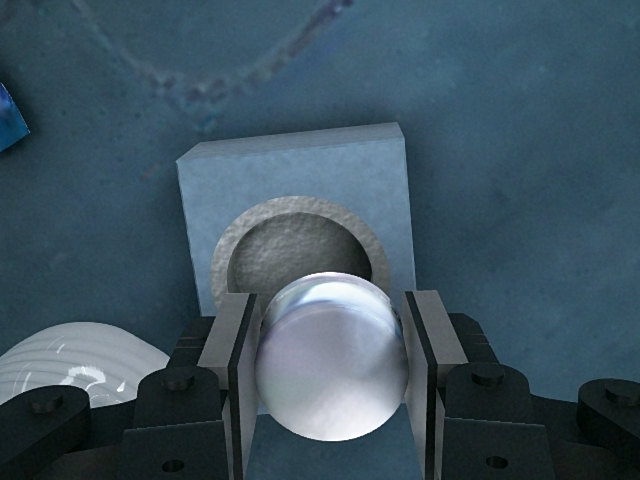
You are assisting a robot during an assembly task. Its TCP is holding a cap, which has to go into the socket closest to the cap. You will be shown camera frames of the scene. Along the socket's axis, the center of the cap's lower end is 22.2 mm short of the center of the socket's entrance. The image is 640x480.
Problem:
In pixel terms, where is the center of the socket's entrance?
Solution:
(299, 281)
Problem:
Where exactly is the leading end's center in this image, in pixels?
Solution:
(331, 334)
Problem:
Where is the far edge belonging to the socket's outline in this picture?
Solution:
(291, 348)
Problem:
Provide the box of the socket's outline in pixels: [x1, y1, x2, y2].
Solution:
[227, 212, 372, 347]
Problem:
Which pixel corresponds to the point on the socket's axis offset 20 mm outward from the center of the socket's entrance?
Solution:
(293, 312)
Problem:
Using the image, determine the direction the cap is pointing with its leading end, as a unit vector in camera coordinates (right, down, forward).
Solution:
[0.02, -0.31, 0.95]
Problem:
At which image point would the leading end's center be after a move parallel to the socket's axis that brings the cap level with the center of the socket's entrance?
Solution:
(334, 298)
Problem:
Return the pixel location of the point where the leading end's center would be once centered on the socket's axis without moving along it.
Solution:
(292, 315)
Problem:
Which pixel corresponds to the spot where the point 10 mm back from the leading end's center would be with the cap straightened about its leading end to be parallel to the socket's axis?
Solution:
(330, 353)
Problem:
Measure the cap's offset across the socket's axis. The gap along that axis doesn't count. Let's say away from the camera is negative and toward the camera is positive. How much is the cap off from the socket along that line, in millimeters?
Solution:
-3 mm
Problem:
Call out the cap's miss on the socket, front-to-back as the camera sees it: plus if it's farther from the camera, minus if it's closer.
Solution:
+3 mm
